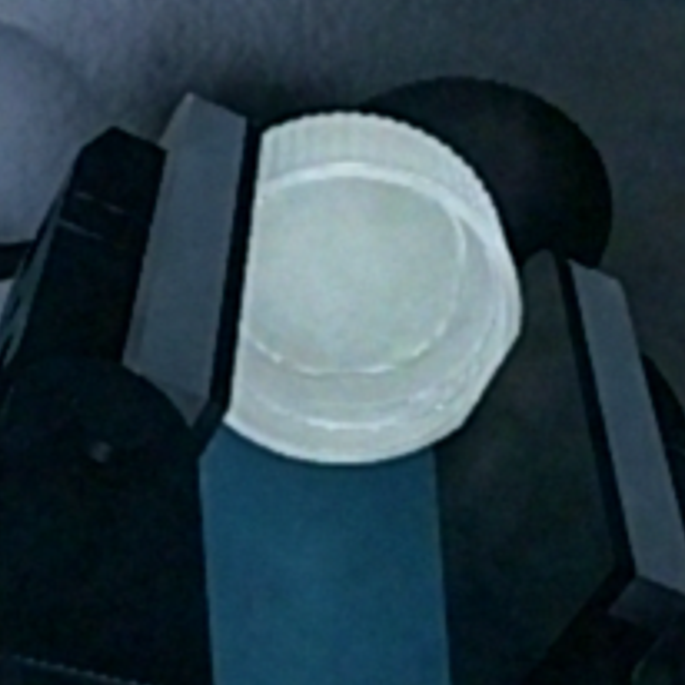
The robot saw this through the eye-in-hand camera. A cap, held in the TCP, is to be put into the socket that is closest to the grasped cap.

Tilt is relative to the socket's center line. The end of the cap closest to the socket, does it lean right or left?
It leans left.
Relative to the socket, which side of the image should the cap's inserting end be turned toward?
Right
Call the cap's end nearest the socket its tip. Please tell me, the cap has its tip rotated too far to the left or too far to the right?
Too far to the left.
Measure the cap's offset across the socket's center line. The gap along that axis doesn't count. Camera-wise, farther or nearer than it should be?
Nearer
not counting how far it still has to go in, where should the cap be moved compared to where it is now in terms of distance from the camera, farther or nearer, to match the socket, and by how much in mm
farther, 1 mm
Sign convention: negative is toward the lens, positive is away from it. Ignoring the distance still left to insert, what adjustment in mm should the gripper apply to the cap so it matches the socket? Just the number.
1
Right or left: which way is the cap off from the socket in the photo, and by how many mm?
Left, 11 mm
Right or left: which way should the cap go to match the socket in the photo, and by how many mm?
Right, 11 mm
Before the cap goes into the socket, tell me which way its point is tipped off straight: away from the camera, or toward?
Away
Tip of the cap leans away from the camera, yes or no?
Yes
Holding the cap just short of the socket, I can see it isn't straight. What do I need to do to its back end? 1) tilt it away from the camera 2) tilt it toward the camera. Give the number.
1
